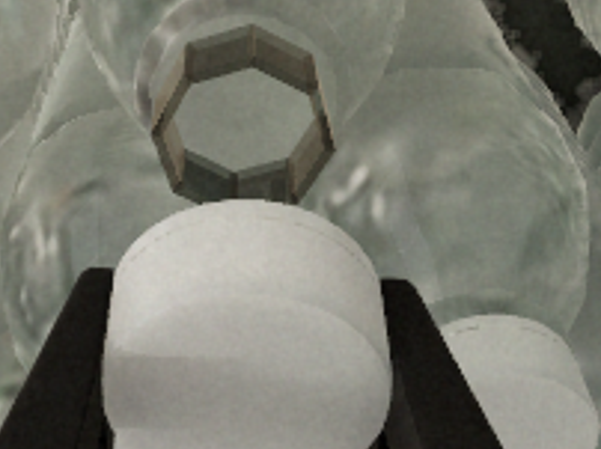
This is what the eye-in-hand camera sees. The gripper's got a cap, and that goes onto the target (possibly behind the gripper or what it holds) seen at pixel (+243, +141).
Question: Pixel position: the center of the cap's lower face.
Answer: (243, 305)

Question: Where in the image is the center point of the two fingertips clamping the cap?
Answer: (243, 301)

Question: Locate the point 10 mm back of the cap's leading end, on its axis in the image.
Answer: (244, 373)

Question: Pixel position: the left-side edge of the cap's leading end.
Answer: (110, 306)

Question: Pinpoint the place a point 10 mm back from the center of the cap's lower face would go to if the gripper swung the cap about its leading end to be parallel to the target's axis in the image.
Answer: (244, 367)

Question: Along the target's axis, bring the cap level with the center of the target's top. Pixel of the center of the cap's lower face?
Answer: (242, 178)

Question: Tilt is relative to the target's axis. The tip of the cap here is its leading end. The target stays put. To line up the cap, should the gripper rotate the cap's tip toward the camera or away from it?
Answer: Rotate the tip 5° away from the camera.

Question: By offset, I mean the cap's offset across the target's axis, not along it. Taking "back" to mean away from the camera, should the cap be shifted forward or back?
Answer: forward

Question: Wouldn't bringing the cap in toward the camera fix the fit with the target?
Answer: Yes
